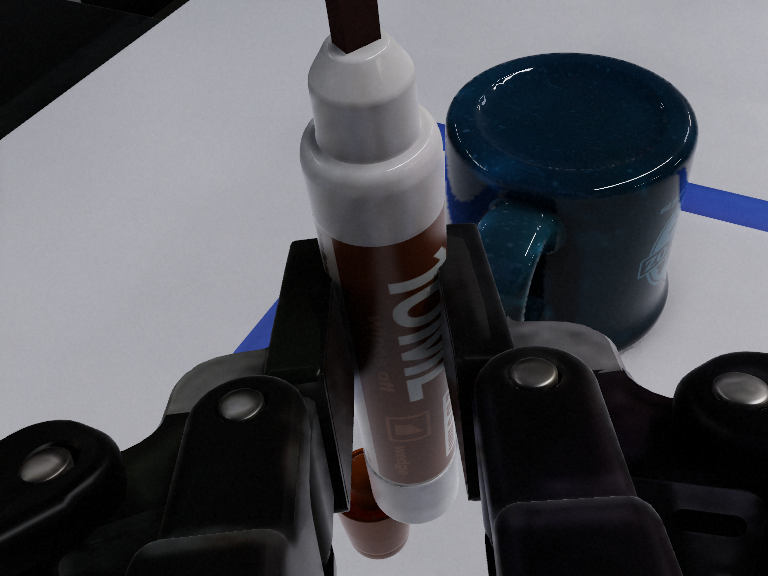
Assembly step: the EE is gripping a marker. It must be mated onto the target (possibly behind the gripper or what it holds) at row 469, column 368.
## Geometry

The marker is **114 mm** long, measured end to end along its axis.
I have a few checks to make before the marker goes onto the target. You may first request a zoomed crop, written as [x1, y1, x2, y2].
[260, 306, 530, 576]
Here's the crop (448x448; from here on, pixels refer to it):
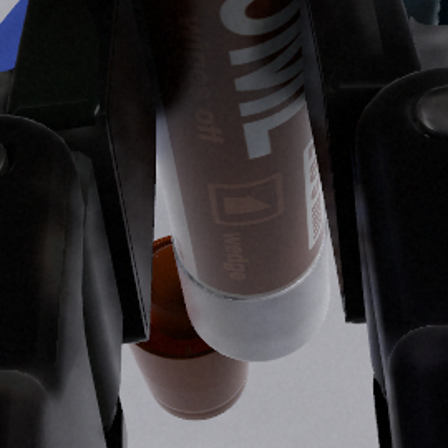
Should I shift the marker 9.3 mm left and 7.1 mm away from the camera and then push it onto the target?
Not yet. Tilt the marker's back end 4 degrees away from the camera, pivoting on its leading end. Then make that move, and push it straight on.
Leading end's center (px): x=257, y=294
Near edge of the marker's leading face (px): x=268, y=362
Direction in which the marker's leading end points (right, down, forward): [0.09, 0.64, 0.76]
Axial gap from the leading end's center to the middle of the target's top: 3.8 mm
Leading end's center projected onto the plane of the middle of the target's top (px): x=259, y=310
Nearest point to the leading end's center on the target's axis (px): x=177, y=256
